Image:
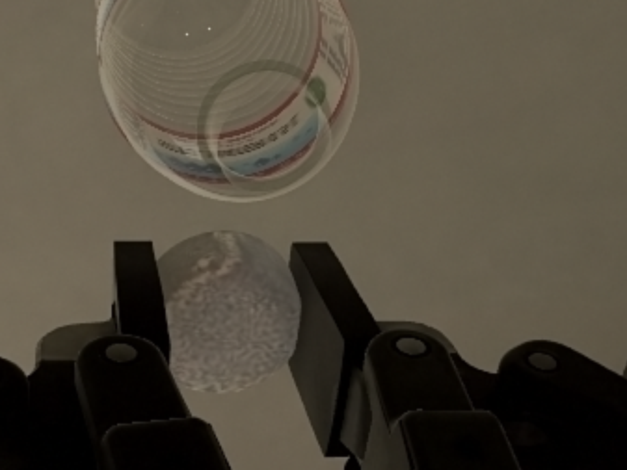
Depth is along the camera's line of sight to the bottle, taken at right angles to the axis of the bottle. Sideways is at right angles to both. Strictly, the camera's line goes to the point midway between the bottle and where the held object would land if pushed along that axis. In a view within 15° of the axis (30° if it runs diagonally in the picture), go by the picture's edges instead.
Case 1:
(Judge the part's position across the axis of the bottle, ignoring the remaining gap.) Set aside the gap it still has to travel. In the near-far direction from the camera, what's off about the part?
It's too far from the camera.
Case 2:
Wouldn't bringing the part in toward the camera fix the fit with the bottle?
Yes
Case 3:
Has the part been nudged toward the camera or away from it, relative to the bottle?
Away from it
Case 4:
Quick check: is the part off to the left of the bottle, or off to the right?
It's off to the left.
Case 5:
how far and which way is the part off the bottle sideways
20.3 mm left
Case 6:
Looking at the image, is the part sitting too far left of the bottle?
Yes
